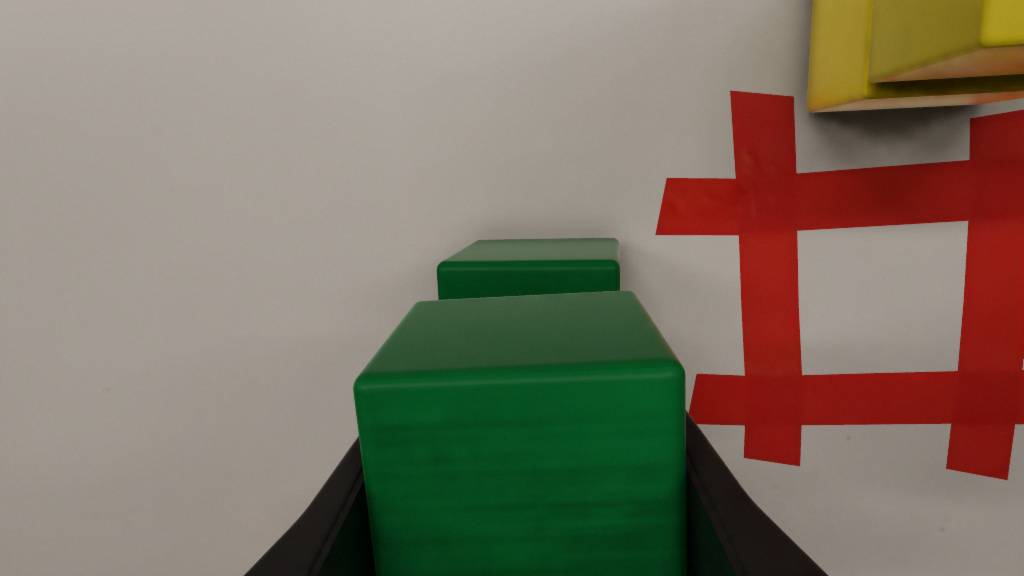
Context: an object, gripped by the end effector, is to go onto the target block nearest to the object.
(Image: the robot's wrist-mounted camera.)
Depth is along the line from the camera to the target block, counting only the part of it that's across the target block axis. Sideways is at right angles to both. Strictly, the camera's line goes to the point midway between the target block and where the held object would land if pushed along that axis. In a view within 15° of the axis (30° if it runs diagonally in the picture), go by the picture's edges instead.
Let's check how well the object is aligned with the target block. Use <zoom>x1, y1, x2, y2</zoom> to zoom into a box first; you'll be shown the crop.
<zoom>390, 120, 820, 550</zoom>
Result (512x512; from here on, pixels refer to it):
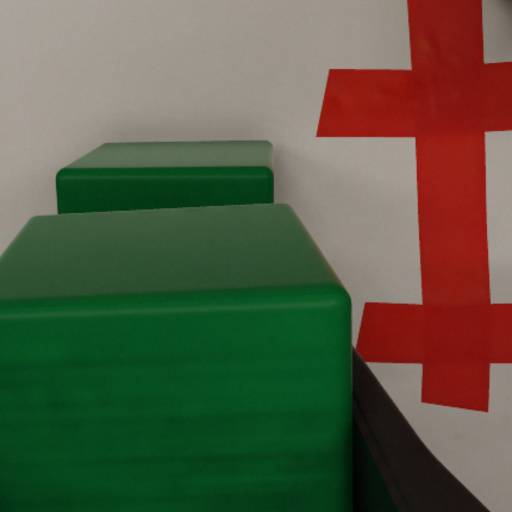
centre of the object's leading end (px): (166, 330)
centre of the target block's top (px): (163, 277)
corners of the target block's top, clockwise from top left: (53, 172), (271, 170), (272, 381), (66, 372)
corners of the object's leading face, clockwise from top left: (28, 214), (291, 200), (297, 441), (51, 450)
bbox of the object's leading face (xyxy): [28, 200, 297, 450]
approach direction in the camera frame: [0.17, -0.21, 0.96]
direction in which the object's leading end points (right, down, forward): [0.04, -0.21, 0.98]
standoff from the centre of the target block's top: 26.0 mm
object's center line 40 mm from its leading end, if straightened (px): (124, 436)
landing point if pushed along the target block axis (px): (183, 288)
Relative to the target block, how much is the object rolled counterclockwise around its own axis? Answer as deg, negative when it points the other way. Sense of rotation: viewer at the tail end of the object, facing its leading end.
+1
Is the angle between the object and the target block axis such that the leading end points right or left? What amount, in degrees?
left, 7°
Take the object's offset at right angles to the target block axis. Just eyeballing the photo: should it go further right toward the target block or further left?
It should go further left.
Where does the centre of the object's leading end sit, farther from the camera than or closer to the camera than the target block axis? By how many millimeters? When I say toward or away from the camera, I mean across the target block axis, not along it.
farther, 0.5 mm
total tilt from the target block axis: 8°
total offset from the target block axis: 5.2 mm
